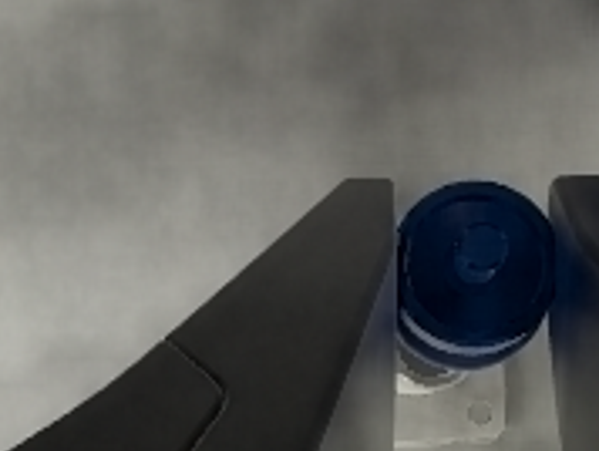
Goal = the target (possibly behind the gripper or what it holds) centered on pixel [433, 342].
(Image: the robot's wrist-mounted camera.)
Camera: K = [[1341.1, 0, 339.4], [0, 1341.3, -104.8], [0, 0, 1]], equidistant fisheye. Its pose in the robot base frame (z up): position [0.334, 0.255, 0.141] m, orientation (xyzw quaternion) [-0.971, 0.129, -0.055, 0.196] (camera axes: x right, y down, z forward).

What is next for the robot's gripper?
Swing the held object's back end 5° to the right and 2° toward the bottom of the picture, pivoting on its leading end. Shift the held object 2.4 mm to the left and 4.3 mm toward the bottom of the picture. Then slide it straight on.

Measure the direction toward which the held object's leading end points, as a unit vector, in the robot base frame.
[0.07, -0.06, -1.00]

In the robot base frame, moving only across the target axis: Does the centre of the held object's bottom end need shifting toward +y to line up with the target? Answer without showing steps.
No

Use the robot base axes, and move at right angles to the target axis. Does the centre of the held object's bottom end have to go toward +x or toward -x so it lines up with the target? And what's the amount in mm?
3.5 mm -x

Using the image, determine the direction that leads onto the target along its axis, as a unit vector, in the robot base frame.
[0.00, 0.00, -1.00]

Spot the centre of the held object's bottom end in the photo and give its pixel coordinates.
x=464, y=290

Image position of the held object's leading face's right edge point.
x=546, y=288

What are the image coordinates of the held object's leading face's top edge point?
x=462, y=210

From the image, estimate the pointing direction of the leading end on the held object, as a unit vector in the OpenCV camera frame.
[0.03, 0.43, 0.90]

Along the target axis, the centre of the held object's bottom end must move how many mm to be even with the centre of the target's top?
Can't tell exactly from nearly end-on: about 0 to 10 mm. A look from the side would settle it.

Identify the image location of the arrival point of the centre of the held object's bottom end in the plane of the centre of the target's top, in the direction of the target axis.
x=459, y=294
